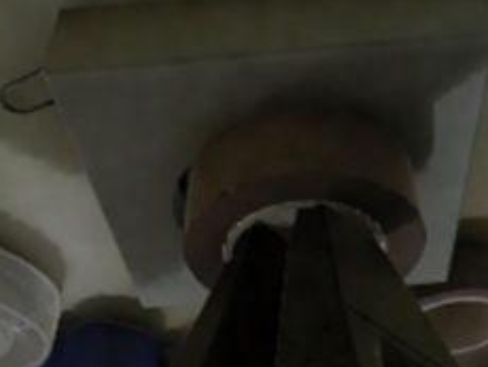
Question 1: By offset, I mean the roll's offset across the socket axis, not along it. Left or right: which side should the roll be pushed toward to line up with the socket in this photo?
left

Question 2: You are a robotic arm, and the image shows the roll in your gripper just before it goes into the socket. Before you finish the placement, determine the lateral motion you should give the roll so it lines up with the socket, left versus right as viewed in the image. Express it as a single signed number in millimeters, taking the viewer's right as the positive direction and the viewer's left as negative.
-3.7 mm

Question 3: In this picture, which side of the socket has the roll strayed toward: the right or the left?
It has strayed toward the right.

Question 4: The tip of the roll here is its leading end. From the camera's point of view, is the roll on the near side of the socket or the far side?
The near side.

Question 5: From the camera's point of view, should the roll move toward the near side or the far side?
Toward the far side.

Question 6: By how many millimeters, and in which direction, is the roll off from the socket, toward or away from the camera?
7.2 mm toward the camera
